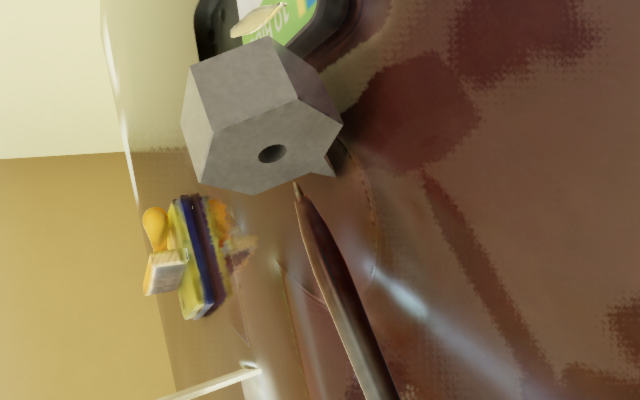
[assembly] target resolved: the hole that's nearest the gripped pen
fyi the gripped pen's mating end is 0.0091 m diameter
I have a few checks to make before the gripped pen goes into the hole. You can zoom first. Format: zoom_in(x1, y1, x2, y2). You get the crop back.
zoom_in(210, 120, 360, 270)
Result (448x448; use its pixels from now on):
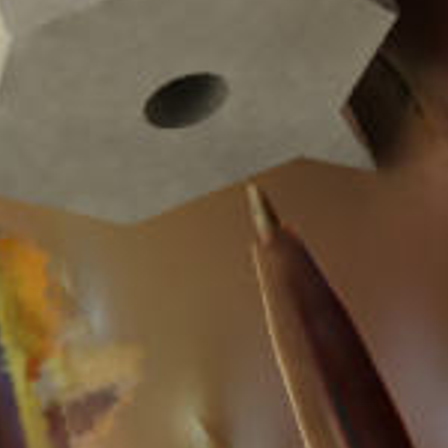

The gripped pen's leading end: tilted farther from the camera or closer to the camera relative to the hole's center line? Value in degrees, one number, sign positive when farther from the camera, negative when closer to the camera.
0

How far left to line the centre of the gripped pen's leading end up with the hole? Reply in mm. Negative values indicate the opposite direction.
+3.3

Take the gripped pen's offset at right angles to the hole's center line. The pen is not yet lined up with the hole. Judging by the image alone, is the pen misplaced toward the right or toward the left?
Toward the right

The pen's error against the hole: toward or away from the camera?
Away
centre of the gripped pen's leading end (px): (250,178)
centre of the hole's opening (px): (186,101)
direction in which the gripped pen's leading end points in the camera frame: [-0.36, -0.84, 0.40]
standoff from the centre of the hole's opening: 8.0 mm
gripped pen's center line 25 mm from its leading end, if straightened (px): (330,366)
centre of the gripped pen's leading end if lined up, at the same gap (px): (210,158)
